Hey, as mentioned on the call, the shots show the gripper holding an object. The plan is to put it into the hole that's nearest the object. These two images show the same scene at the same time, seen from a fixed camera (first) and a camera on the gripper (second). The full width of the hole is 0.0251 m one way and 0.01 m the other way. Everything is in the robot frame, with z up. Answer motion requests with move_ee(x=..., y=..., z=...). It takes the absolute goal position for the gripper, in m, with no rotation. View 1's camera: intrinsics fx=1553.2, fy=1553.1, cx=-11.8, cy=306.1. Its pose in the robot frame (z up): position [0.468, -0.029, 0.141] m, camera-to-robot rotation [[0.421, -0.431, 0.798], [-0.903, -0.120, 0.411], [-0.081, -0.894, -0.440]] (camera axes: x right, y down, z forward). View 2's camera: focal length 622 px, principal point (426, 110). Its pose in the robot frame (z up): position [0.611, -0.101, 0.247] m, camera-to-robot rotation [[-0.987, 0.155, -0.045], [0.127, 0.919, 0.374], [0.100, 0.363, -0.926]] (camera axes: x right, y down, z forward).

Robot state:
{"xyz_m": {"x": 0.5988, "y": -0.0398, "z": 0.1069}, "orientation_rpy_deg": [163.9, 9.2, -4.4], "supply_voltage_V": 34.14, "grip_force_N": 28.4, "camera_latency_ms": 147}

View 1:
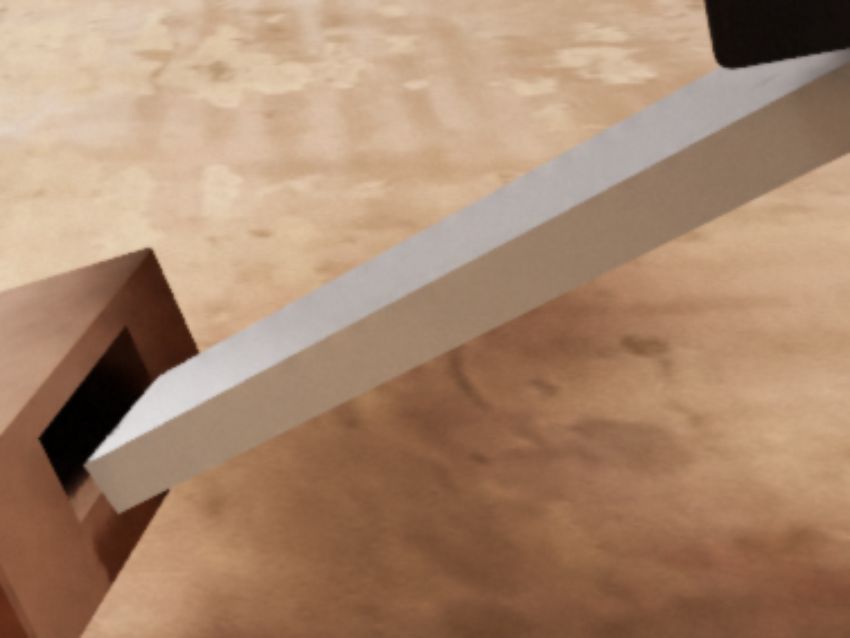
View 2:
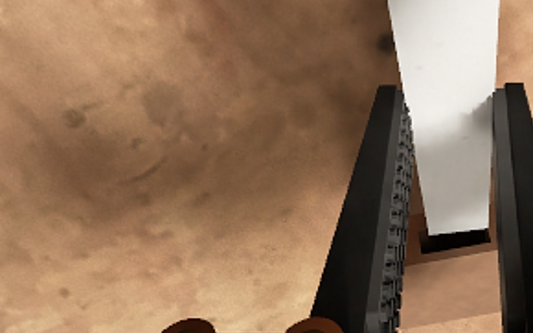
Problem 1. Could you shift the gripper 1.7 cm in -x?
move_ee(x=0.5818, y=-0.0398, z=0.1069)
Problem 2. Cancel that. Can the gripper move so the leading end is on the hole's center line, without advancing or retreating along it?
move_ee(x=0.6007, y=-0.0388, z=0.1093)
